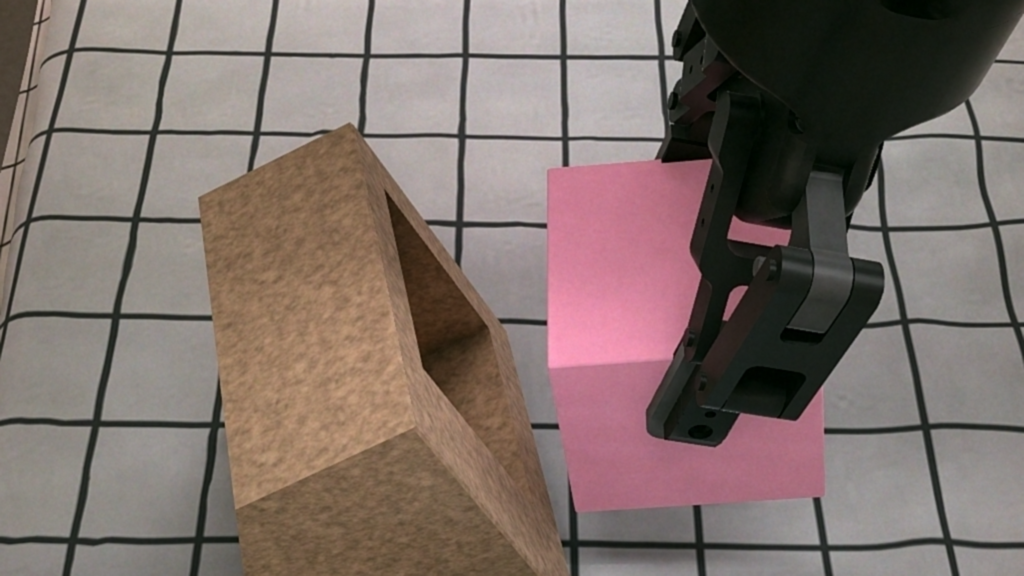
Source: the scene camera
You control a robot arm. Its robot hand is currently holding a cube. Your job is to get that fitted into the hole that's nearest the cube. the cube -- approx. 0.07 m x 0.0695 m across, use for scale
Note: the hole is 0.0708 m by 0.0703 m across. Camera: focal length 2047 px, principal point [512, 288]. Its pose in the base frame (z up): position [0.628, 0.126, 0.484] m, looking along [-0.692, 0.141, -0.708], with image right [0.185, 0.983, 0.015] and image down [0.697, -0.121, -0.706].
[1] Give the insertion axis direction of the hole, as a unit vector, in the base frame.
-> [0.00, -0.90, -0.44]
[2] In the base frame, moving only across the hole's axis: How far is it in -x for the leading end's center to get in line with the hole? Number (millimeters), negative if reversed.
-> 8.5
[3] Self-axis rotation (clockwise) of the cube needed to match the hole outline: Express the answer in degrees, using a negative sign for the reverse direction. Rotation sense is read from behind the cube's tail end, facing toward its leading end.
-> 2.1
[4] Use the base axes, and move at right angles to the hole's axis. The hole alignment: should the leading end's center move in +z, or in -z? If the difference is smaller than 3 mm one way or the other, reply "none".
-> +z
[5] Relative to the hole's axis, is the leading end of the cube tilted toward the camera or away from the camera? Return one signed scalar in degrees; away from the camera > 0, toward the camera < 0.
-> -4.6
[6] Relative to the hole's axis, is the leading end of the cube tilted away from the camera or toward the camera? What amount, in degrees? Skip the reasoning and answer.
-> Toward, 4.6°
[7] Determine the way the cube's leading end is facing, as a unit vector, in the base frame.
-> [-0.21, -0.97, -0.14]
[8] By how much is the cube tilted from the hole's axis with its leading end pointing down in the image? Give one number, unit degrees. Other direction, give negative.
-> -20.7
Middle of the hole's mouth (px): [458, 346]
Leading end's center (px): [561, 341]
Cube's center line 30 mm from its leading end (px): [667, 334]
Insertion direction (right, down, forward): [-0.89, 0.42, 0.18]
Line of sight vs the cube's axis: 85.2°
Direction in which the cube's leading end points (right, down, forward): [-0.99, 0.07, 0.11]
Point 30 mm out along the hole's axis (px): [552, 302]
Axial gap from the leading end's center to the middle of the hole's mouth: 27.5 mm
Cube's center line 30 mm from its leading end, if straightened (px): [657, 297]
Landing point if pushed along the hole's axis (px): [474, 381]
